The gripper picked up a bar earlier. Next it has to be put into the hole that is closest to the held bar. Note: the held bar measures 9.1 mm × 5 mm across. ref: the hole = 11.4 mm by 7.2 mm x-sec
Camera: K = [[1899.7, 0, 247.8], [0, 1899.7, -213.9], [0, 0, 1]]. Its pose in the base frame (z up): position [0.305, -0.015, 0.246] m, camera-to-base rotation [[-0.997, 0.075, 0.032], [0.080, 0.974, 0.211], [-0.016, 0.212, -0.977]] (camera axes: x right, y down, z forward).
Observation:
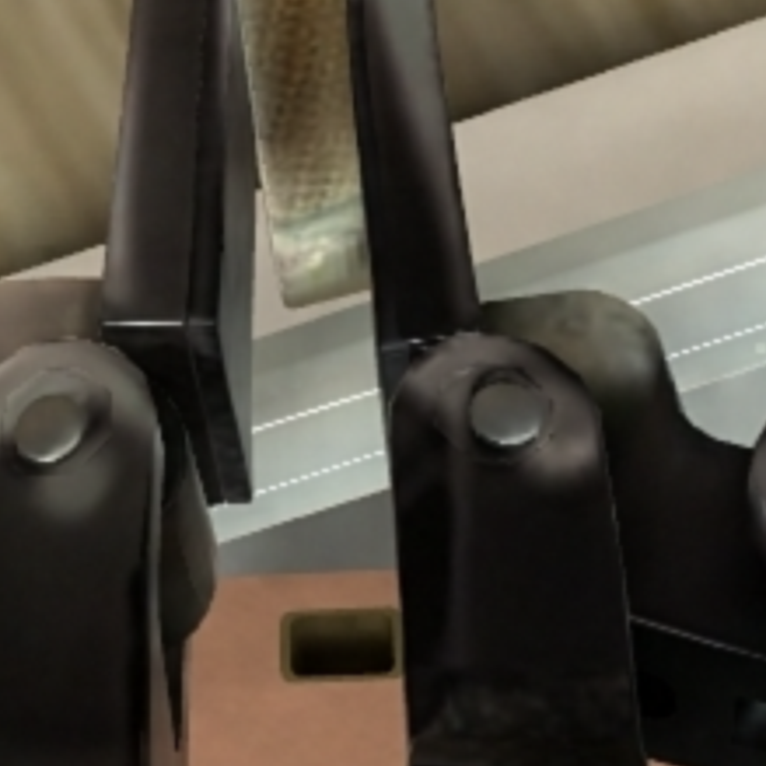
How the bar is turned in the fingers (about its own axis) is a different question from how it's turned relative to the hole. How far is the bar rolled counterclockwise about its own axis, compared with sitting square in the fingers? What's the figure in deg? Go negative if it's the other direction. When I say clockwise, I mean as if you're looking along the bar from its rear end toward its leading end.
14

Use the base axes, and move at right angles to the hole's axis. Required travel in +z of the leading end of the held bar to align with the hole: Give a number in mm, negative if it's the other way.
-2.2

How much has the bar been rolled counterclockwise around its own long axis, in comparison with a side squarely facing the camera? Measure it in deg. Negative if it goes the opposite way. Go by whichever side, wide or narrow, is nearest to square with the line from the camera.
9

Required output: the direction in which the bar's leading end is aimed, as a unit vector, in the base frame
[-0.02, 0.87, -0.48]

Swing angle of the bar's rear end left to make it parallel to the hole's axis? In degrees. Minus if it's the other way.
-1

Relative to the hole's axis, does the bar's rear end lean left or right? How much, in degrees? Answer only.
1° left

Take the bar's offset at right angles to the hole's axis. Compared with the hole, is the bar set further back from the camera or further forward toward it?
Further forward

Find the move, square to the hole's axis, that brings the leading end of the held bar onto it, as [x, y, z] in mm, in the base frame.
[1.8, -0.8, -2.2]

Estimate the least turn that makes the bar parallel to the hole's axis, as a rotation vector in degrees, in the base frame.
[8, 0, -1]

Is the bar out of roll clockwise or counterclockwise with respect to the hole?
Counterclockwise

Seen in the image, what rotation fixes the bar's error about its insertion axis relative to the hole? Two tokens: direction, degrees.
clockwise 13

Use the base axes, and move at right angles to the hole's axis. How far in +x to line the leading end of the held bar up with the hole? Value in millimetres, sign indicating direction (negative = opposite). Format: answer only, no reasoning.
1.8

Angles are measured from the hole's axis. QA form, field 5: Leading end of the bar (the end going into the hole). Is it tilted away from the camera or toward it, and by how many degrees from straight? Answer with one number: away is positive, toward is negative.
8°

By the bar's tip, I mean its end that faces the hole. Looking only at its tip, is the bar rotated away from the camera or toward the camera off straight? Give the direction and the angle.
Away from the camera, 8°
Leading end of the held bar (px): (327, 279)
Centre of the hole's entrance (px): (341, 644)
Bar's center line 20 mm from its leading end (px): (311, 141)
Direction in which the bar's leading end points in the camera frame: [0.10, 0.75, 0.66]
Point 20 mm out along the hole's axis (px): (331, 531)
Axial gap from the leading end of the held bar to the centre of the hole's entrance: 60.1 mm
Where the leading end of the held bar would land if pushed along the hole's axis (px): (359, 663)
